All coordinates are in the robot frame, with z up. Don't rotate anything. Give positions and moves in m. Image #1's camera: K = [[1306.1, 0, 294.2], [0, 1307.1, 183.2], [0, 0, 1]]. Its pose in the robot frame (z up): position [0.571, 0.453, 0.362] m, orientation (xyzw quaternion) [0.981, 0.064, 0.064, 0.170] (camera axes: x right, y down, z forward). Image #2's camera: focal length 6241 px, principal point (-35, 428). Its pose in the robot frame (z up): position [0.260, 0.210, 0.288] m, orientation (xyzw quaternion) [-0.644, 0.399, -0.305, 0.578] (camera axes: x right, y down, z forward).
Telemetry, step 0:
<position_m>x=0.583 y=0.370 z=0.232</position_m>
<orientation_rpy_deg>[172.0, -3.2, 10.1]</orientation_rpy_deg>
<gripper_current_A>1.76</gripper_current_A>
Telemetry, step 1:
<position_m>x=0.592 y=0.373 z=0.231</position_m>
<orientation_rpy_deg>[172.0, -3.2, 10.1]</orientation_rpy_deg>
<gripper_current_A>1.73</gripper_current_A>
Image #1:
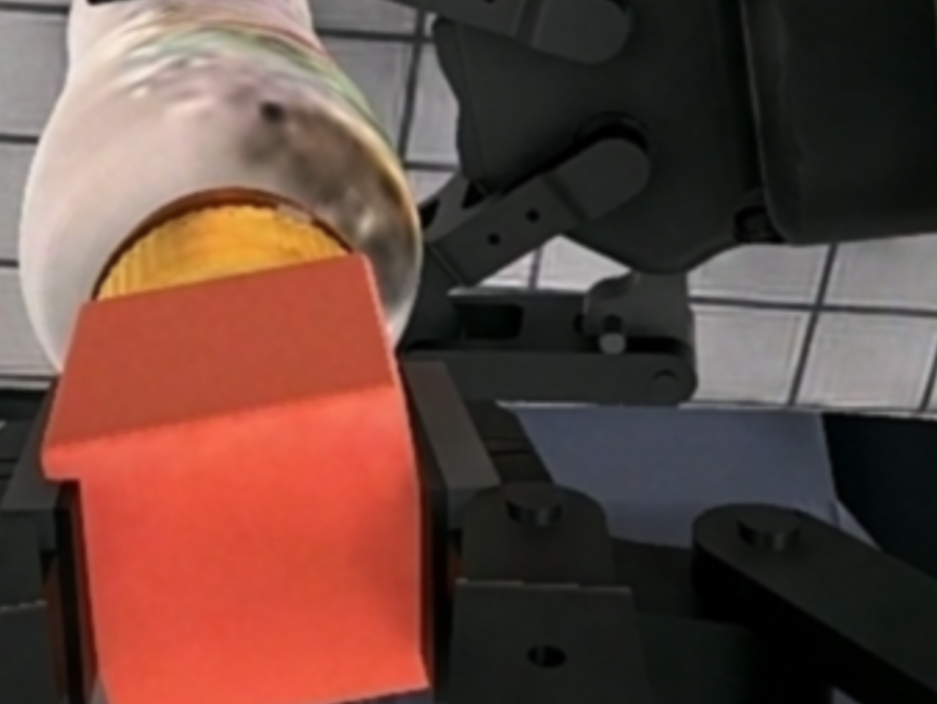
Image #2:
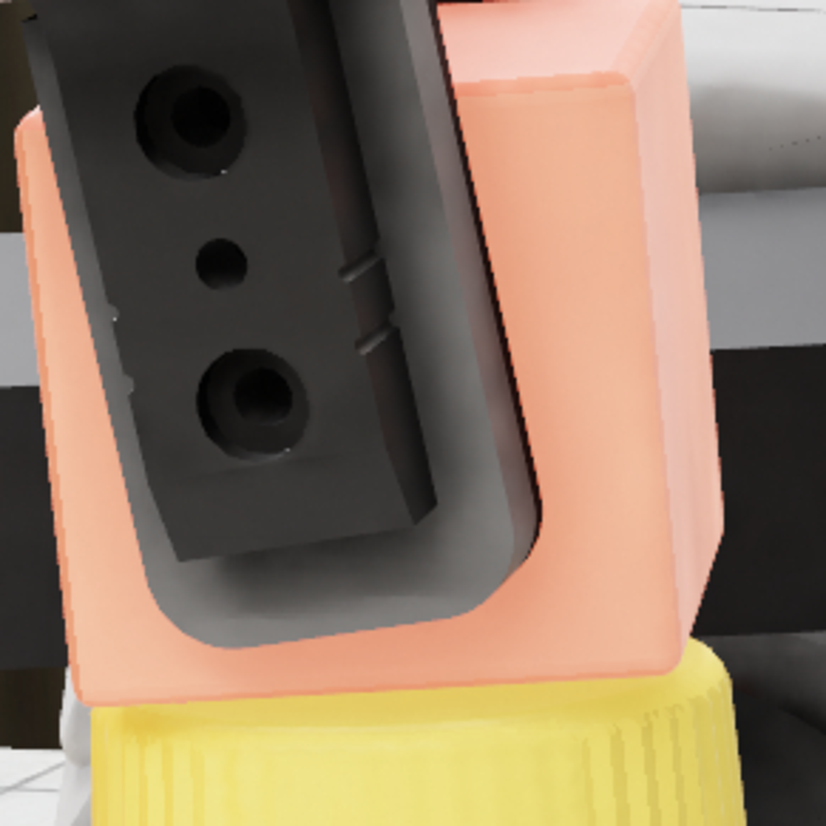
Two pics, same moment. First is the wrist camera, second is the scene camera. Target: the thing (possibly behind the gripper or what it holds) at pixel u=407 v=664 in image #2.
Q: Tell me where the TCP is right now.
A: x=0.592 y=0.373 z=0.231

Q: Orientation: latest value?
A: [172.0, -3.2, 10.1]

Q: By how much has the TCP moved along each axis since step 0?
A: x=0.009 y=0.003 z=-0.001
